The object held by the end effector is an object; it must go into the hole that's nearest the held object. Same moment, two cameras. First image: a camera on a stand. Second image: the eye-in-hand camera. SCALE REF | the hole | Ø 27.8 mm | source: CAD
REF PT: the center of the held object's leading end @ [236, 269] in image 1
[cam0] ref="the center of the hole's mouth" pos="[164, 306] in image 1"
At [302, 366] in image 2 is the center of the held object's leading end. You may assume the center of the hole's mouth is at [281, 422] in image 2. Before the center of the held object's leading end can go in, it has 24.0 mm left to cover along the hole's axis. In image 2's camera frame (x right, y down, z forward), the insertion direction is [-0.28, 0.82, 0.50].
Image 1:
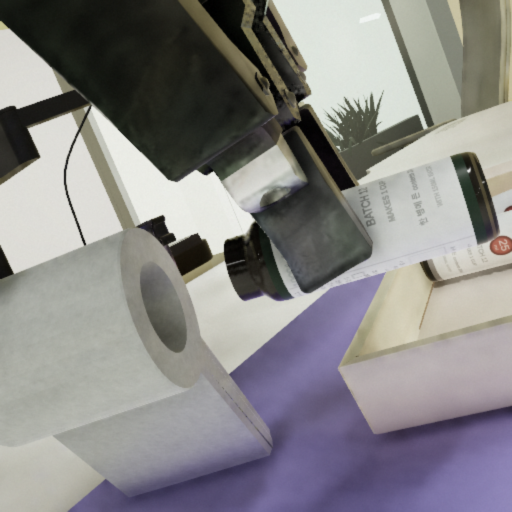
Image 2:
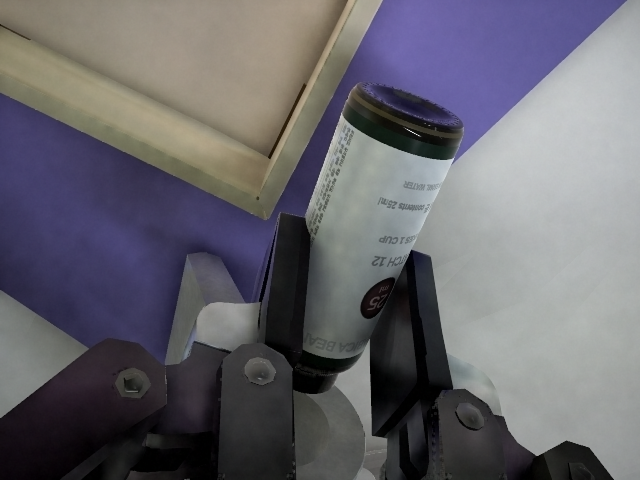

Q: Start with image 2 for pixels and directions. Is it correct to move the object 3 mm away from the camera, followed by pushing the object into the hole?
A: Not yet. Swing the object's tail end 3° toward the camera, pivoting on its leading end. Then make that move, and slide it straight in.
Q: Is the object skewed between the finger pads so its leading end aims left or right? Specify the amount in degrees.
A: 0°
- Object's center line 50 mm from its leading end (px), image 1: [411, 216]
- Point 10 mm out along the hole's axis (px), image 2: [291, 397]
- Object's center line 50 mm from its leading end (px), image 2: [374, 192]
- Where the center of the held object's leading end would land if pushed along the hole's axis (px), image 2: [278, 429]
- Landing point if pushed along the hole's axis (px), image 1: [161, 297]
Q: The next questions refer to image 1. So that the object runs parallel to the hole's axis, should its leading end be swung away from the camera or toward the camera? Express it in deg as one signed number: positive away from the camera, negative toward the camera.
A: -1
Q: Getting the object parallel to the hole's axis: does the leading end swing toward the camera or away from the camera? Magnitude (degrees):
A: Toward, 1°
